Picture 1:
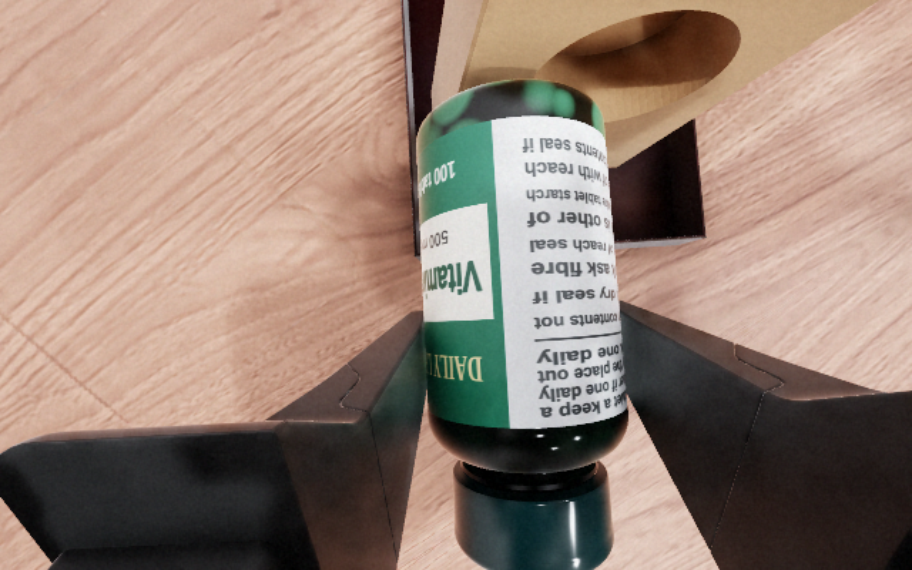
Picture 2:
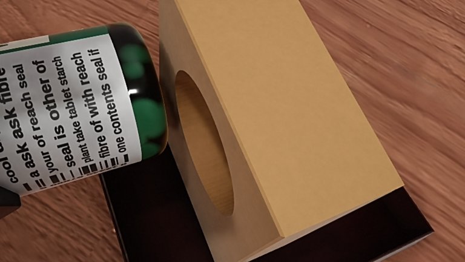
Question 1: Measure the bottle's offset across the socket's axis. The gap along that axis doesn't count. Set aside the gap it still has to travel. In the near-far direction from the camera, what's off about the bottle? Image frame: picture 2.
It's too far from the camera.

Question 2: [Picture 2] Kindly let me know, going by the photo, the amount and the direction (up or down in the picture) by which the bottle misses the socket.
Up, 24 mm

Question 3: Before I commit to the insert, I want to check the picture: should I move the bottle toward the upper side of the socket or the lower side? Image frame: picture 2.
Move it toward the lower side in the picture.

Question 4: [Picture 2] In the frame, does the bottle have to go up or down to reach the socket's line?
It has to go down in the frame.

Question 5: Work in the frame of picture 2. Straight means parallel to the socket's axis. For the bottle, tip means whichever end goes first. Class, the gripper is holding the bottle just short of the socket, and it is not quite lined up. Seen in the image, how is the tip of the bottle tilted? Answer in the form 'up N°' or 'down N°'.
down 2°
